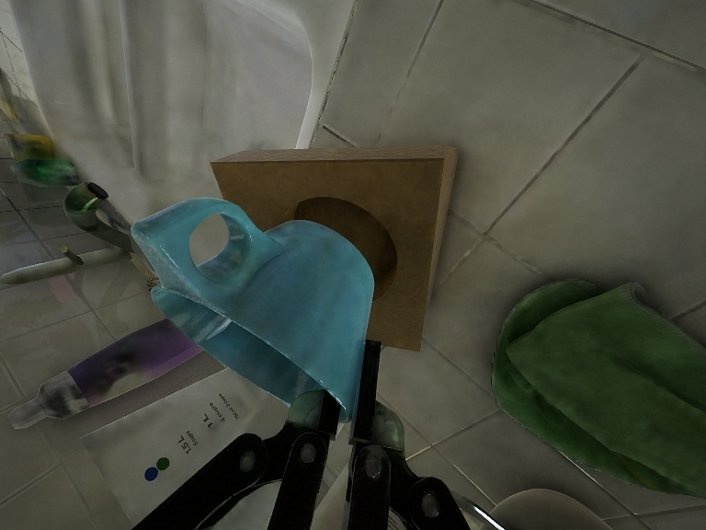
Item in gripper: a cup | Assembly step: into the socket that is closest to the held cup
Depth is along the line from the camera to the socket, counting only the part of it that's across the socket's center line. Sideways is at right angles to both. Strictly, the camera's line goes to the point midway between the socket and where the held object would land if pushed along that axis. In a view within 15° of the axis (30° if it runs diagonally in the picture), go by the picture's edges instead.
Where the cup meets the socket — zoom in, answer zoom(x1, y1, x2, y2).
zoom(160, 70, 460, 370)
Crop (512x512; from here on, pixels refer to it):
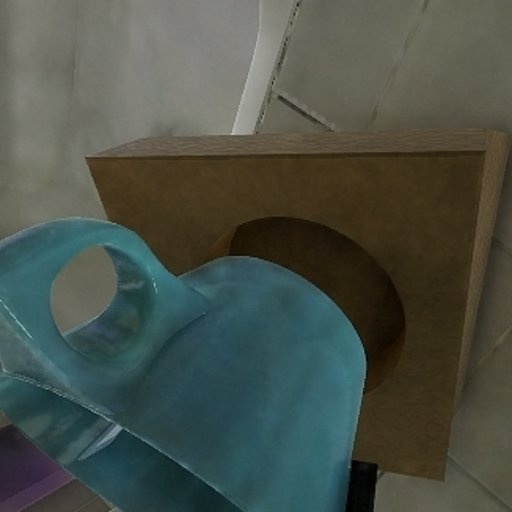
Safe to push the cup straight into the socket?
No. Swing the cup's back end 4° right and 14° closer to the camera, pivoting on its leading end. Move the cup 3 mm right and 1 mm farther from the camera. Then push it straight in.
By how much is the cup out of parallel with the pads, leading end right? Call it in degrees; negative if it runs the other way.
14
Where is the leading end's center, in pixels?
(278, 335)
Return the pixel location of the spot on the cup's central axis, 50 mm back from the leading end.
(188, 456)
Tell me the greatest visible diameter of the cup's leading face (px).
195 px
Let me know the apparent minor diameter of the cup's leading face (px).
111 px
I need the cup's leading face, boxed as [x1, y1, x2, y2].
[197, 254, 367, 399]
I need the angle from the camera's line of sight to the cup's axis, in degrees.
56°
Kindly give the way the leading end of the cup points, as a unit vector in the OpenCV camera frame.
[0.42, -0.66, 0.62]
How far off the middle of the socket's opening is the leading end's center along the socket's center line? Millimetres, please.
12 mm
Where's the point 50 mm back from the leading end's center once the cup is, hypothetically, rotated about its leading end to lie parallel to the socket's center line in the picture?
(208, 447)
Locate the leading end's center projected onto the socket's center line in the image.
(285, 341)
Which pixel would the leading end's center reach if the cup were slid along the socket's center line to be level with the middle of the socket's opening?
(289, 317)
